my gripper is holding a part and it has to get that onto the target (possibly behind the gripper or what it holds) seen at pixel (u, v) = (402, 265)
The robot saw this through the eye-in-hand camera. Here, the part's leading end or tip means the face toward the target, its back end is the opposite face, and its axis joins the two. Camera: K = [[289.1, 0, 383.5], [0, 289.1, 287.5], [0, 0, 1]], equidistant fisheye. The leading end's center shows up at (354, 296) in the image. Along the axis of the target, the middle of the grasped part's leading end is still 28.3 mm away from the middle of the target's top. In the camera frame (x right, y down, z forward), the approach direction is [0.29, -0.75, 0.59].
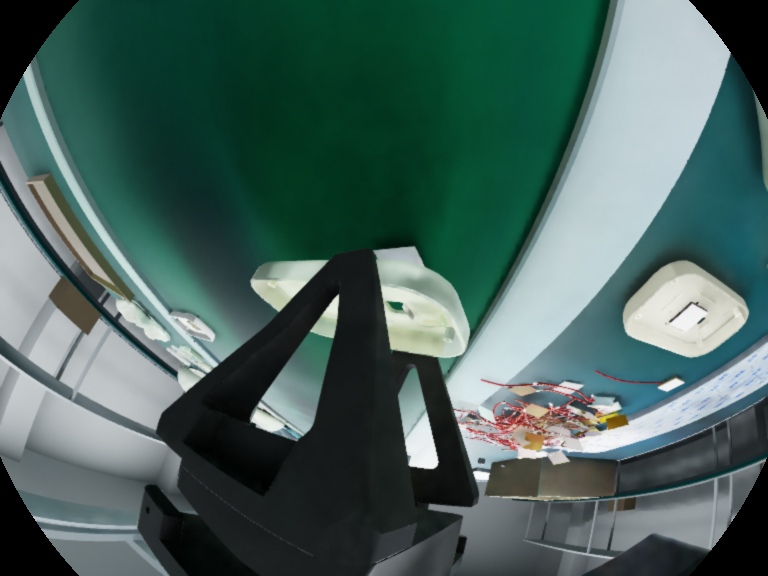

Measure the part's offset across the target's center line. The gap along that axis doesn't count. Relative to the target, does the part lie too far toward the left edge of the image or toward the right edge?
It lies too far toward the left edge.

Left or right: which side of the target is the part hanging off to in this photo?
left

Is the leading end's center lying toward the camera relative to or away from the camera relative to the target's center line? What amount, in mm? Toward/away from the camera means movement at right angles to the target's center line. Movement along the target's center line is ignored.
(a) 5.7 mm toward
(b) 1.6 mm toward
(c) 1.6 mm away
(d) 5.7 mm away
b

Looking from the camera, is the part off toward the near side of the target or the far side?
Near side

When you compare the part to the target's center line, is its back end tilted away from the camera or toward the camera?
Away

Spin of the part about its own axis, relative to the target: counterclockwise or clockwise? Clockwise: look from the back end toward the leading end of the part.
Clockwise

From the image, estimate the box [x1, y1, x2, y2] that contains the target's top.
[372, 245, 430, 282]

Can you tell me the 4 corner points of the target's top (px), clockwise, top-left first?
(372, 250), (415, 245), (430, 279), (390, 282)

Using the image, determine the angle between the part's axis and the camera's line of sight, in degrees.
67

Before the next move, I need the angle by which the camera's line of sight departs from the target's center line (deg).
48

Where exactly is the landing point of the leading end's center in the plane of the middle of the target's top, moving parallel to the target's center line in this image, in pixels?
(374, 252)

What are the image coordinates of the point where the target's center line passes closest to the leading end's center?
(386, 311)
